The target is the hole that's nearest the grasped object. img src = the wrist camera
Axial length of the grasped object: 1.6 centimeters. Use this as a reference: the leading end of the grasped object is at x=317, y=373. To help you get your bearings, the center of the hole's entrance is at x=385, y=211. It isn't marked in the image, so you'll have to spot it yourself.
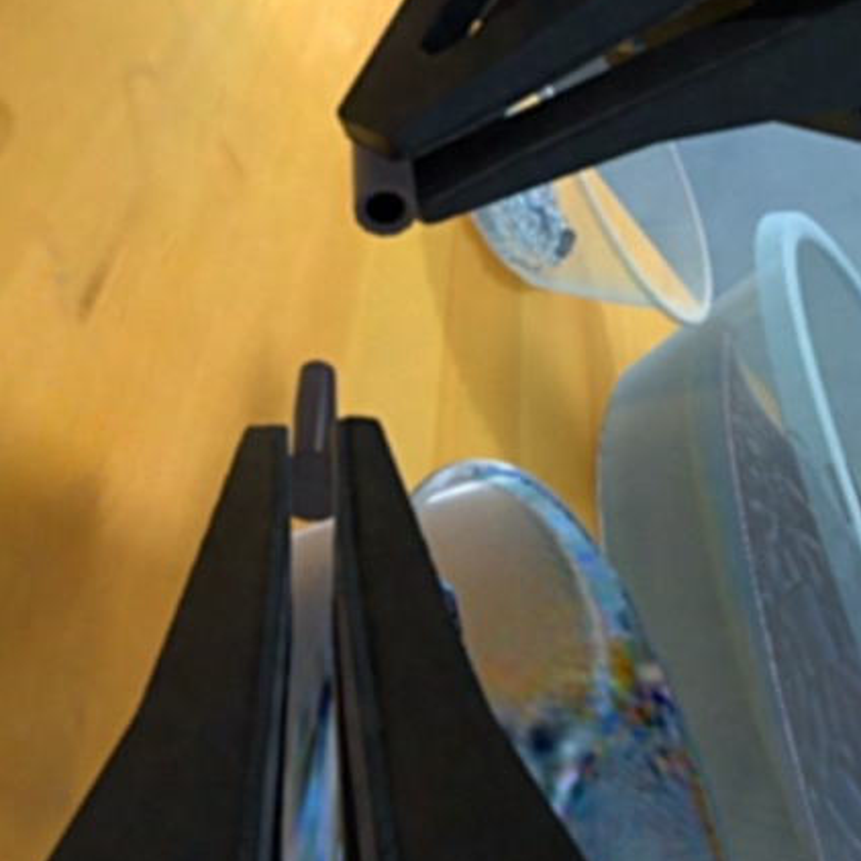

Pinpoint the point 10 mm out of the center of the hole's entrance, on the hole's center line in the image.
x=388, y=262
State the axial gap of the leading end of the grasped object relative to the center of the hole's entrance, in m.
0.0159 m
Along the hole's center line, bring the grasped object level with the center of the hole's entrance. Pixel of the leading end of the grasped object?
x=321, y=281
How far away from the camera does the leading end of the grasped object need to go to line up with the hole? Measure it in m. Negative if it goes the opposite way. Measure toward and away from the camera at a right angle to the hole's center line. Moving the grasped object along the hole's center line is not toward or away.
-0.0117
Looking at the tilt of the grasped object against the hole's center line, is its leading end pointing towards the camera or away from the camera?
Towards
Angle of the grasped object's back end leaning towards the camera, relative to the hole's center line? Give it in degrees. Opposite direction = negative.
-3
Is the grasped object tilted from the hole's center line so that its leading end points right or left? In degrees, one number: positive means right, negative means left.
0
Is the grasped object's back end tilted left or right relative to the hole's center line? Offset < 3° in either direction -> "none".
none
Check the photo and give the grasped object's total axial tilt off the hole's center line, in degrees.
3°
